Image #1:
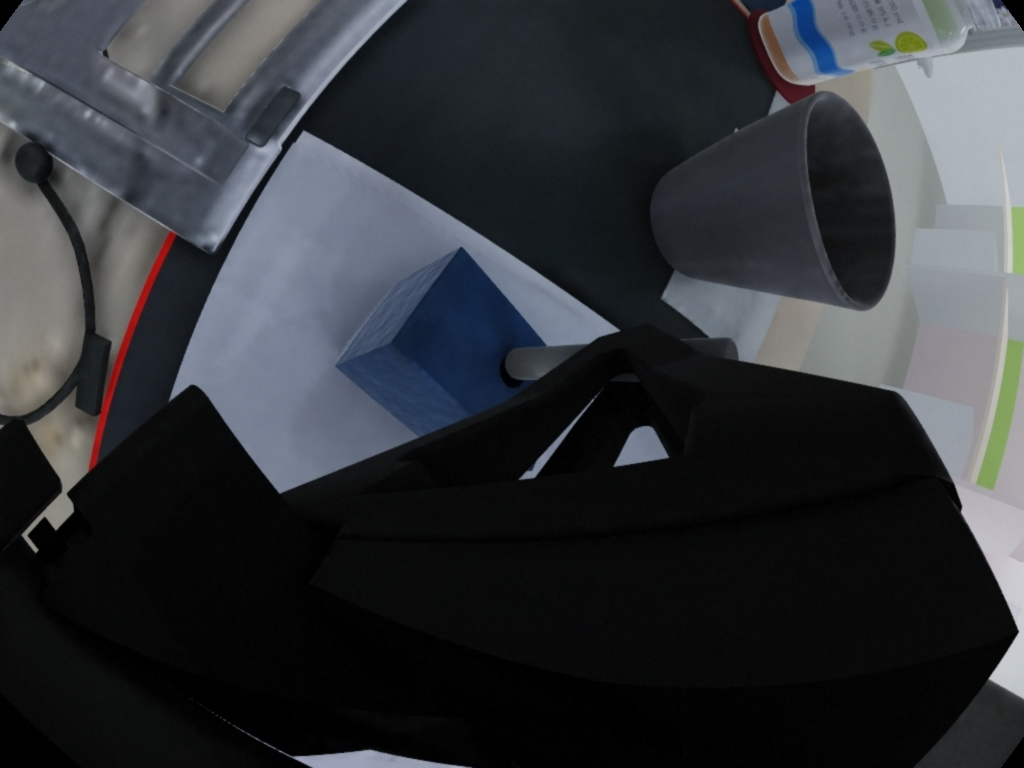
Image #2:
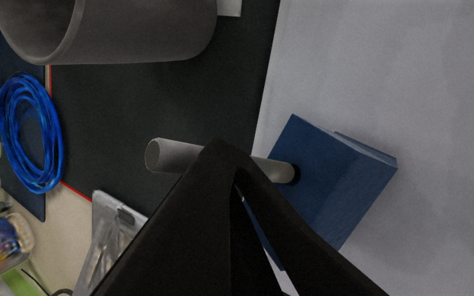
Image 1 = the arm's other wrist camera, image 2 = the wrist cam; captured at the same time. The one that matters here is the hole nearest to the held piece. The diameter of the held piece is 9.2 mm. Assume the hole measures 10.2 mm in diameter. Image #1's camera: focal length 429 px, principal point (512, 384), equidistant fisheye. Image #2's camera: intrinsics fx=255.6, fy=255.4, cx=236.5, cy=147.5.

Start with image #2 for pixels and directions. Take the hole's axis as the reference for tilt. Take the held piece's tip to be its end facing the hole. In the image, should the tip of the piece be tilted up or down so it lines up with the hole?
down

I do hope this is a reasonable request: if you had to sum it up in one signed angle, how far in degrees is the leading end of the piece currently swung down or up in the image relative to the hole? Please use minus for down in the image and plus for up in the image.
+3.0°

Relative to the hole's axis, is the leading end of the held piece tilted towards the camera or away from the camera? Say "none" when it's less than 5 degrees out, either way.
Away

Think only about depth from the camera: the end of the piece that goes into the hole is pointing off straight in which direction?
Away from the camera

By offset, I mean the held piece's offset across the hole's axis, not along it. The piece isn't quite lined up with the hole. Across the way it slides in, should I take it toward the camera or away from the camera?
toward
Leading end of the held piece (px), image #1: (515, 363)
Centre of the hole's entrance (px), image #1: (512, 371)
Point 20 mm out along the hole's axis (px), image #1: (566, 360)
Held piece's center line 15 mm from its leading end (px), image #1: (552, 362)
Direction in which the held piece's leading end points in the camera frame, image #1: [-0.65, -0.02, 0.76]
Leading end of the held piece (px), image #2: (286, 172)
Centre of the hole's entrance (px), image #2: (291, 174)
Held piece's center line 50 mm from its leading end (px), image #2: (197, 160)
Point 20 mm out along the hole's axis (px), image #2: (258, 167)
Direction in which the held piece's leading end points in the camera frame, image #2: [0.67, 0.14, 0.73]
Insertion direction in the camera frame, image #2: [0.77, 0.21, 0.61]
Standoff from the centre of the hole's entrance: 0.8 mm
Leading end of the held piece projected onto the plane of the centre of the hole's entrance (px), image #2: (287, 173)
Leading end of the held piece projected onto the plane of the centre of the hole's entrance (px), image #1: (513, 364)
